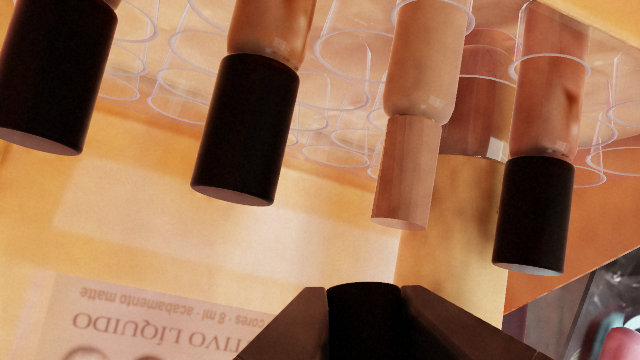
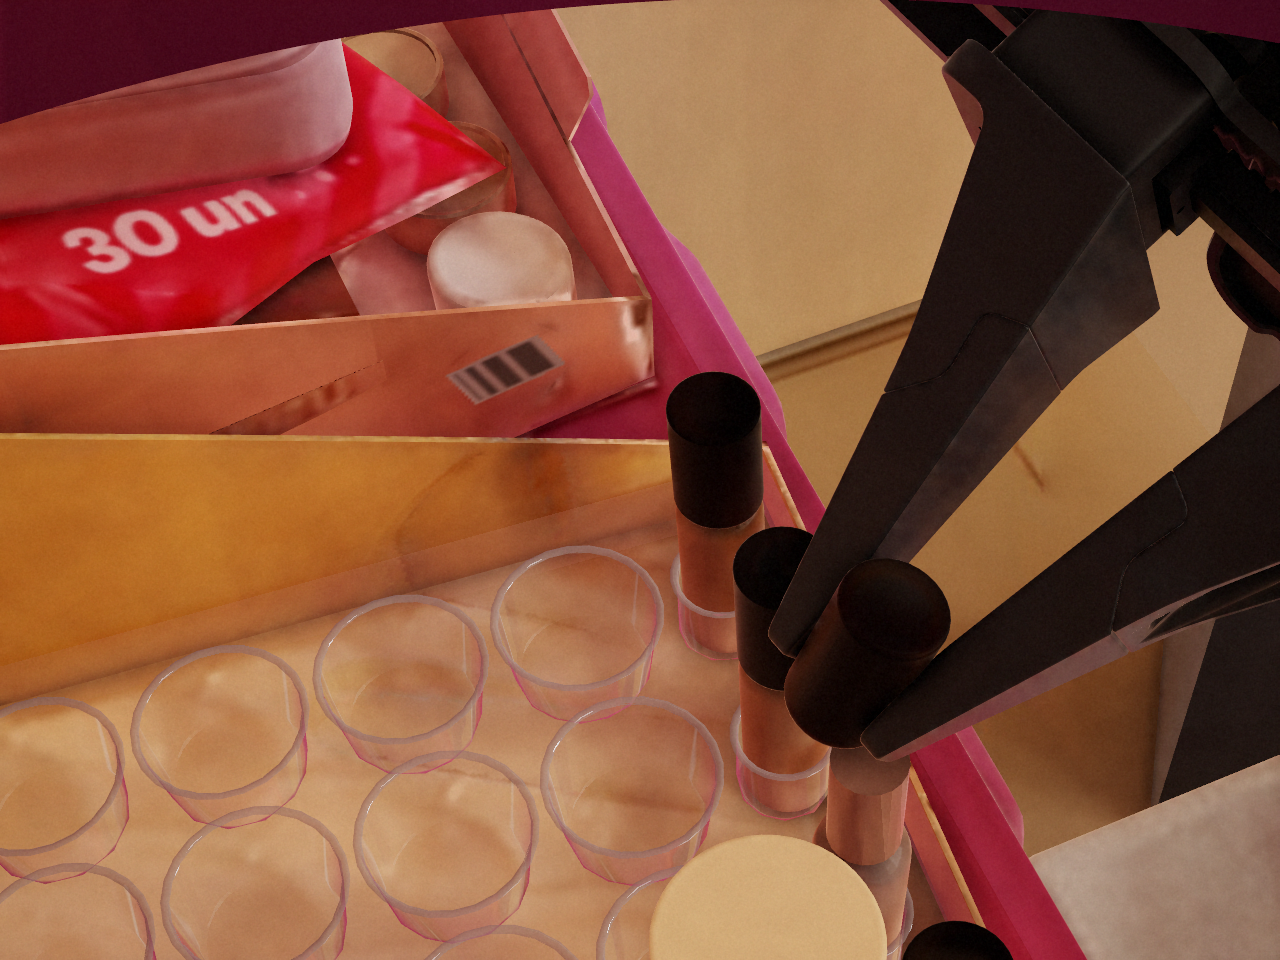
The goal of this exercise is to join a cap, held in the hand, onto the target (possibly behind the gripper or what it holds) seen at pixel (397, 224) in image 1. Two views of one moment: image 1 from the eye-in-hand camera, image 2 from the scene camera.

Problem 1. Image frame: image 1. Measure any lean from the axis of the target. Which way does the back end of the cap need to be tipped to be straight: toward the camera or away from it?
The back end needs to be tipped away from the camera.

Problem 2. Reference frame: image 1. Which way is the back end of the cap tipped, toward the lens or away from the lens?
Toward the lens

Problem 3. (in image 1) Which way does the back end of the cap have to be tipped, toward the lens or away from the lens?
Away from the lens

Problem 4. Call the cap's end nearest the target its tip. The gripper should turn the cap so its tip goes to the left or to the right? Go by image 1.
So the tip goes to the right.

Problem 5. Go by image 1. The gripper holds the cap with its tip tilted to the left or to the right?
The tip is tilted to the left.

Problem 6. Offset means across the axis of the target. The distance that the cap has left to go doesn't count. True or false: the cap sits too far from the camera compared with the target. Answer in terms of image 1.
True

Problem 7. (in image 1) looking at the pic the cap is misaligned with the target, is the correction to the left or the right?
to the right

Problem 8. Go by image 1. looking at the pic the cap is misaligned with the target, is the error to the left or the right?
to the left
